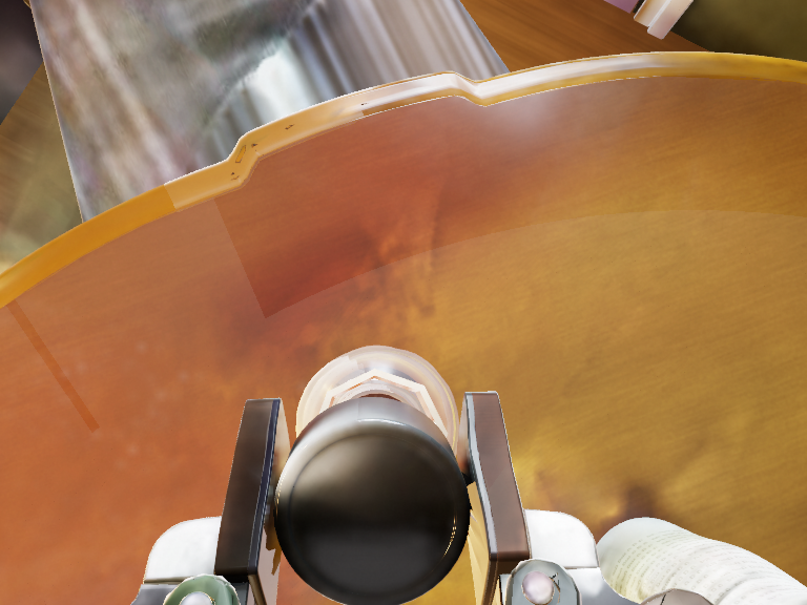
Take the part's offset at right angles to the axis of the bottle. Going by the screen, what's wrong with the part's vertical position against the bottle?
It's low
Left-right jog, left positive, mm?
-1.3 mm
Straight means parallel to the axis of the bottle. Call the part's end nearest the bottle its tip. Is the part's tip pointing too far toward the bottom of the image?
No
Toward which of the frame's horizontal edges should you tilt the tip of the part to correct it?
Toward the bottom edge
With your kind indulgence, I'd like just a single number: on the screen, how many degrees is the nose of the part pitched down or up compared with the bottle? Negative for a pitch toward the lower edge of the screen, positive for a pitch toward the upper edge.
+15°
